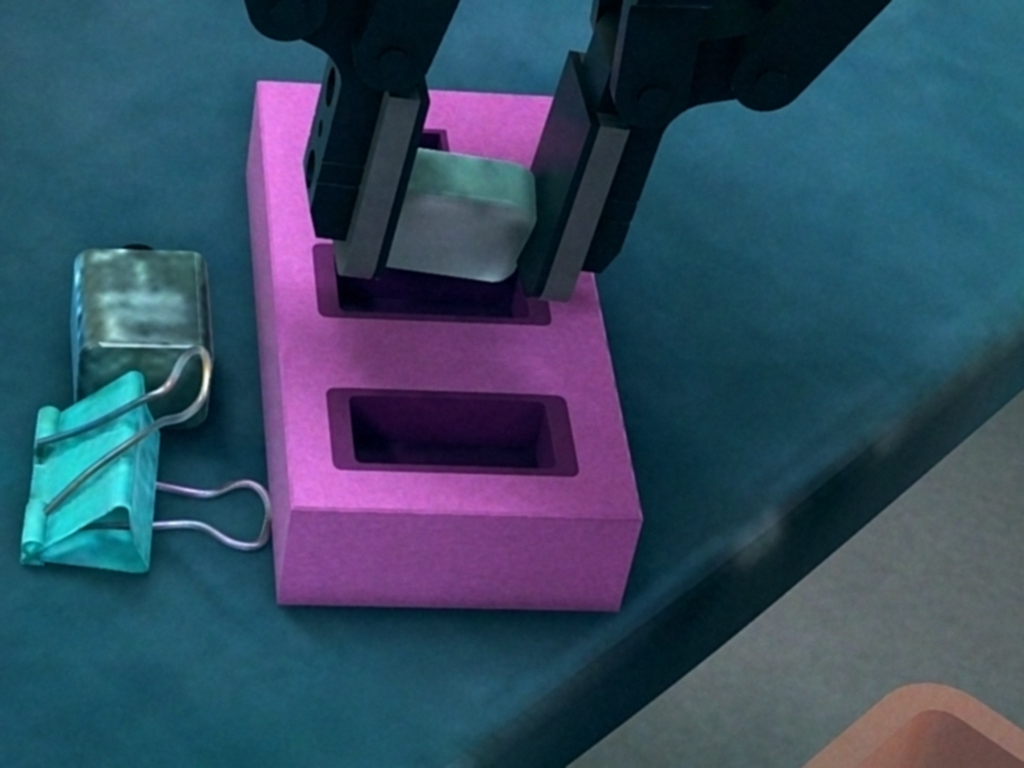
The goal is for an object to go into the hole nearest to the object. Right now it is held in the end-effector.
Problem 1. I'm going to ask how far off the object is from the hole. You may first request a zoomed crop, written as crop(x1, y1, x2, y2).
crop(230, 0, 620, 390)
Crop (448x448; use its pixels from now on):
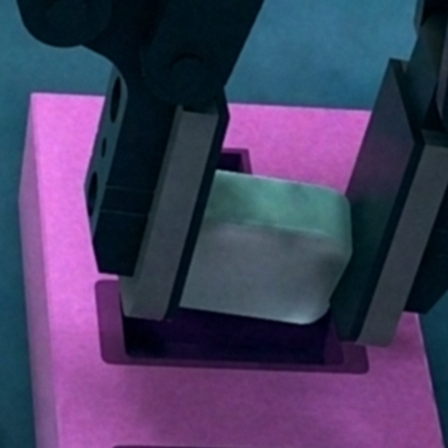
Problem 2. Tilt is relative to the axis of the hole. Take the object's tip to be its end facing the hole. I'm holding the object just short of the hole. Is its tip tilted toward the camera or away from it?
Away from the camera.
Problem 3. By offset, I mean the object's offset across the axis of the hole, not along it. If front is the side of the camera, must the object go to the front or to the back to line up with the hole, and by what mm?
To the front, 4.4 mm.
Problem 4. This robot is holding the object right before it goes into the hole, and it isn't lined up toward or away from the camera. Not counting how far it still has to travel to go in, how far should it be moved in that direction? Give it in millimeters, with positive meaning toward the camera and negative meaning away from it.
+4.4 mm
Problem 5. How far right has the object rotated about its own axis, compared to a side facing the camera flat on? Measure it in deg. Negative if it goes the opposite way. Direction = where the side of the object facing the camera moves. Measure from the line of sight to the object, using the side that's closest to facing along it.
19
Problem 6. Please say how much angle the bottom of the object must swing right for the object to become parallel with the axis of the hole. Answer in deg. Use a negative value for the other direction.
8
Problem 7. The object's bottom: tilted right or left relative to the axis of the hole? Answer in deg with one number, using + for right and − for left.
-8
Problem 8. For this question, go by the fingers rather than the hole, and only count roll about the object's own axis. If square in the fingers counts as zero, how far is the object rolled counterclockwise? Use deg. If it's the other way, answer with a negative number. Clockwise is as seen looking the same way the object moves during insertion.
-2
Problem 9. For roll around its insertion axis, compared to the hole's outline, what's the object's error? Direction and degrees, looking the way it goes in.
Clockwise 2°
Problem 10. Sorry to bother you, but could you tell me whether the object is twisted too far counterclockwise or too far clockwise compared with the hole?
Clockwise
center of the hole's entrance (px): x=231, y=326
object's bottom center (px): x=233, y=288
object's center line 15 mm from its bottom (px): x=259, y=228
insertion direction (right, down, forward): [-0.15, 0.73, 0.67]
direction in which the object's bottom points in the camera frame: [-0.27, 0.55, 0.79]
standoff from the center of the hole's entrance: 3.6 mm
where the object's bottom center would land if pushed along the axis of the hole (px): x=230, y=306
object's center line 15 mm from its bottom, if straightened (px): x=247, y=211
